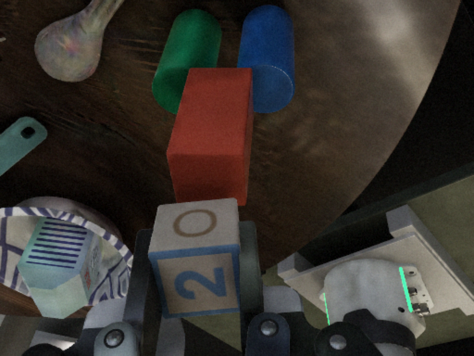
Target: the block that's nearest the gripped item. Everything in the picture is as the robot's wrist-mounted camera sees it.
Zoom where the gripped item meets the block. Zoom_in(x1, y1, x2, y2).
zoom_in(70, 110, 300, 340)
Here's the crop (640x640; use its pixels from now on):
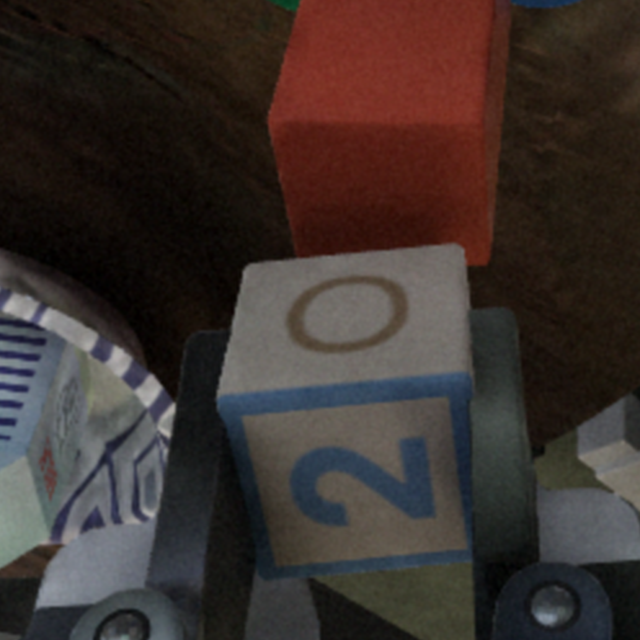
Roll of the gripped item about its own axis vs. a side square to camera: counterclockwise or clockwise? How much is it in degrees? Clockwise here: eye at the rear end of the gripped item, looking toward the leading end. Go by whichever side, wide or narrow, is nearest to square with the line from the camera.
counterclockwise, 10°
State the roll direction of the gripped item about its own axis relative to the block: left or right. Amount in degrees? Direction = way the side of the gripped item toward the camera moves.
left, 3°
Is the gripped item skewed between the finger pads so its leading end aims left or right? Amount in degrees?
0°
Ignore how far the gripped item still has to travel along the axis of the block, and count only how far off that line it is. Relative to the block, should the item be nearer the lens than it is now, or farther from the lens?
Nearer
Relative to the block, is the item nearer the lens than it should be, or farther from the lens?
Farther
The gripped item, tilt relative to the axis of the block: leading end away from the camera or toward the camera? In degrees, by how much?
away, 18°
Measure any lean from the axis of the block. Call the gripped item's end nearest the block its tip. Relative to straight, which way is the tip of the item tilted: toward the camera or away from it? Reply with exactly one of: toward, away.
away
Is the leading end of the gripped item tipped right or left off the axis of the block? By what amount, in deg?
left, 4°
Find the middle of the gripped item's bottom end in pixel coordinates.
(367, 339)
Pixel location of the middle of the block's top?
(383, 198)
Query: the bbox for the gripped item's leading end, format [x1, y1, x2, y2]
[243, 238, 482, 432]
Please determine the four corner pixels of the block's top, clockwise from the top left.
(263, 119), (483, 123), (490, 269), (295, 264)
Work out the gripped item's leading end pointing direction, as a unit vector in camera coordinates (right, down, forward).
[-0.04, -0.48, 0.88]
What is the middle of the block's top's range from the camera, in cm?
17.8 cm
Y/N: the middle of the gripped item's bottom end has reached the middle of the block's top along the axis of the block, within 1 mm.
no
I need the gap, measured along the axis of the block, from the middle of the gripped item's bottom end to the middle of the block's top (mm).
13.0 mm
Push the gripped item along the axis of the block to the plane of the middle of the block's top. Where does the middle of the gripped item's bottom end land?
(378, 270)
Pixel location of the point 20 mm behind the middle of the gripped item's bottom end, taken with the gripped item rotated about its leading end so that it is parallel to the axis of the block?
(347, 460)
